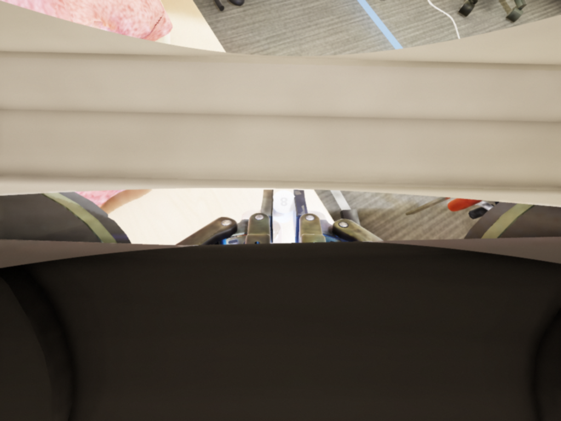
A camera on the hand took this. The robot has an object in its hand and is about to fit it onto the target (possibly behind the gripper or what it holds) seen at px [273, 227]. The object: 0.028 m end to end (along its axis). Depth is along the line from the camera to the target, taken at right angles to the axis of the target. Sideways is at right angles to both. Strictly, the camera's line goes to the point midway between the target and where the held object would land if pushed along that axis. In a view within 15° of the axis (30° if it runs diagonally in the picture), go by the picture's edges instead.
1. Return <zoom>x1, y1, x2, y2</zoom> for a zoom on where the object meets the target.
<zoom>230, 180, 330, 280</zoom>
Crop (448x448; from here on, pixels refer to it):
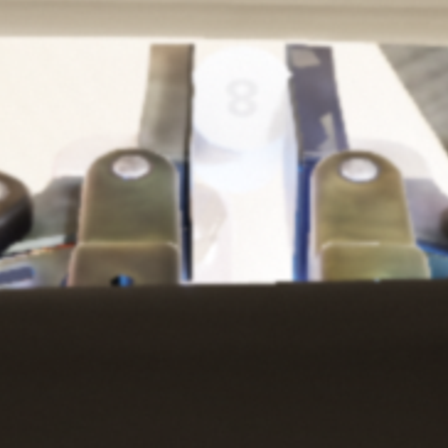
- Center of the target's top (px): (194, 213)
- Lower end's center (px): (237, 143)
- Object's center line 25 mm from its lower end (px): (241, 102)
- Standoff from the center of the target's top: 34.1 mm
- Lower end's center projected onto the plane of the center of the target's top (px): (207, 194)
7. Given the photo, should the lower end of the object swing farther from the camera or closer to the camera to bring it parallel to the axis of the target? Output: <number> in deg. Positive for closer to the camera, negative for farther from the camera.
7
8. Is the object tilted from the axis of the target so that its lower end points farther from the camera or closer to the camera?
Farther
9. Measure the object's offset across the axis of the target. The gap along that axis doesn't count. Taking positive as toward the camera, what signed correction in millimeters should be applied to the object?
+4.8 mm
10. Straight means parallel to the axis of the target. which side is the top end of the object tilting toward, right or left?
left
